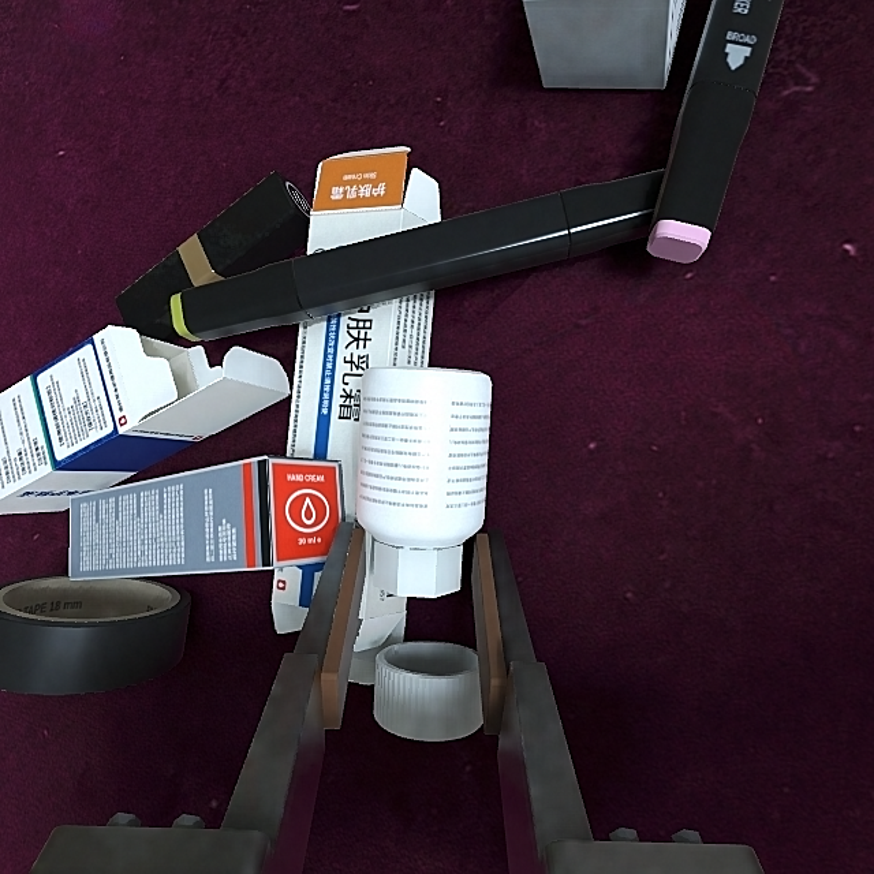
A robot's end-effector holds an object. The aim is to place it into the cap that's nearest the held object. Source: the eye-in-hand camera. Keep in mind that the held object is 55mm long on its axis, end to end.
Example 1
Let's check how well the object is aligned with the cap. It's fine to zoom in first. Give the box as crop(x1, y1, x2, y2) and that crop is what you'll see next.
crop(190, 260, 730, 800)
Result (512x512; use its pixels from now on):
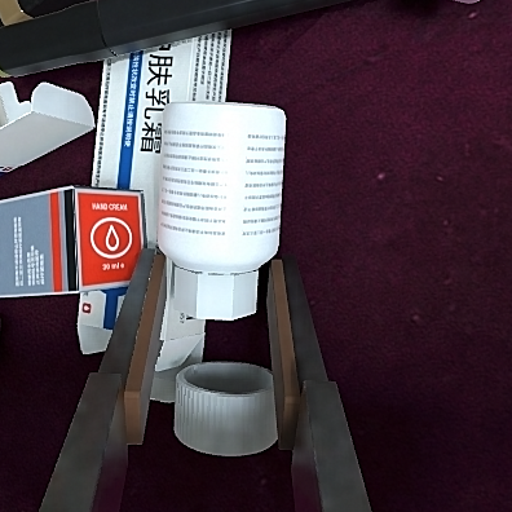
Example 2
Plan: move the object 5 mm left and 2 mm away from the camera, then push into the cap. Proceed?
No. That move goes the wrong way. Swing the object's rear end 7° away from the camera, pivoting on its leading end. Shift the object 5 mm right and 2 mm away from the camera. Then slide it straight in.
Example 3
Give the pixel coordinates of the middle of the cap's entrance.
[229, 376]
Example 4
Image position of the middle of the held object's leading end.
[215, 305]
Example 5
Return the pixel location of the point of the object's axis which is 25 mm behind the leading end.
[219, 216]
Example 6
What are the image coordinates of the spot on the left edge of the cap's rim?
[183, 374]
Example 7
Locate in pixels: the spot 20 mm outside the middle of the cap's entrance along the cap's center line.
[232, 304]
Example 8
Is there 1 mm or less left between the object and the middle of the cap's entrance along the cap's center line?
No
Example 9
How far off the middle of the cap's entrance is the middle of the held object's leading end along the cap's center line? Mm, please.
20 mm
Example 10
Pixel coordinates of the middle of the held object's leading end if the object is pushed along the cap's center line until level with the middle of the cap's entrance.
[211, 378]
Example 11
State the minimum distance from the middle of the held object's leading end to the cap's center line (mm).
5
